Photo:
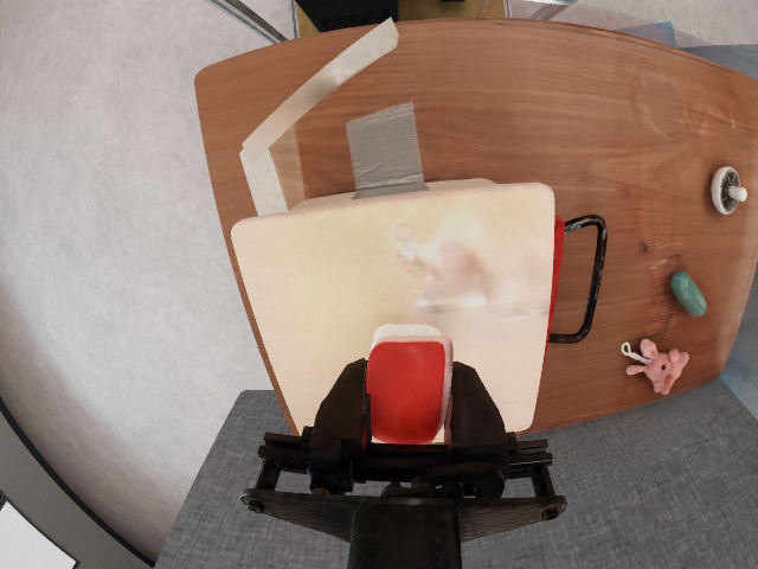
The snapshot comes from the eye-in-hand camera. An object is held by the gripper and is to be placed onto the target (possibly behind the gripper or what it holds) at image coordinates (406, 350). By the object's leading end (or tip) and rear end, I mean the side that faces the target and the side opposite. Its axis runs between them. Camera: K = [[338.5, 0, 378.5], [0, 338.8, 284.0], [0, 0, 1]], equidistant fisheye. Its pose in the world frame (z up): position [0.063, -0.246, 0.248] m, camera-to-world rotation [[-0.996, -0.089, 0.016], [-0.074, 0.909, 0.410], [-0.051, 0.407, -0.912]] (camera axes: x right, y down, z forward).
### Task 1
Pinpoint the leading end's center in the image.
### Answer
(406, 368)
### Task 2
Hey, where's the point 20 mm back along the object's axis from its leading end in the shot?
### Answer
(405, 400)
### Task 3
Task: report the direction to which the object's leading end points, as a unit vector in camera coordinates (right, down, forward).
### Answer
[0.08, -0.43, 0.90]
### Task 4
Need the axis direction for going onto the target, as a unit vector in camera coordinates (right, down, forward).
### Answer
[0.05, -0.41, 0.91]
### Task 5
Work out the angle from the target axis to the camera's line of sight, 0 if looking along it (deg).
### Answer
35
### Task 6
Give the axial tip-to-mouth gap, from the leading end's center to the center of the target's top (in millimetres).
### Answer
27
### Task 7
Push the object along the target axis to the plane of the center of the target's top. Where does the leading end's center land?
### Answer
(405, 335)
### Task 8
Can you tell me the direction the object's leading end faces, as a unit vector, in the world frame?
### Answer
[-0.02, -0.03, -1.00]
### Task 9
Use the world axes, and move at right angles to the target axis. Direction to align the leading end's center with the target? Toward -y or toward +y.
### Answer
+y
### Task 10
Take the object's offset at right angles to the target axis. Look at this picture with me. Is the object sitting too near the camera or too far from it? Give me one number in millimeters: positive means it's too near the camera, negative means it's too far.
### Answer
+9 mm
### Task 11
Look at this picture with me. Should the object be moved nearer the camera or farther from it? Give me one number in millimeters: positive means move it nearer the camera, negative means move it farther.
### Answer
-9 mm
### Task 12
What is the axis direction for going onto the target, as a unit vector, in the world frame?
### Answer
[0.00, 0.00, -1.00]
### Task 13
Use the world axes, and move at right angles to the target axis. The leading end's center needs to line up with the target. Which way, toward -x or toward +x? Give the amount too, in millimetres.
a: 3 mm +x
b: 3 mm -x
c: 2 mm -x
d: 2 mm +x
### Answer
c
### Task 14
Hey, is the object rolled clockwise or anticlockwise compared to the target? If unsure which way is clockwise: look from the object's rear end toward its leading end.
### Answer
clockwise
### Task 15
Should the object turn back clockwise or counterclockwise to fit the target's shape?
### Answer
counterclockwise
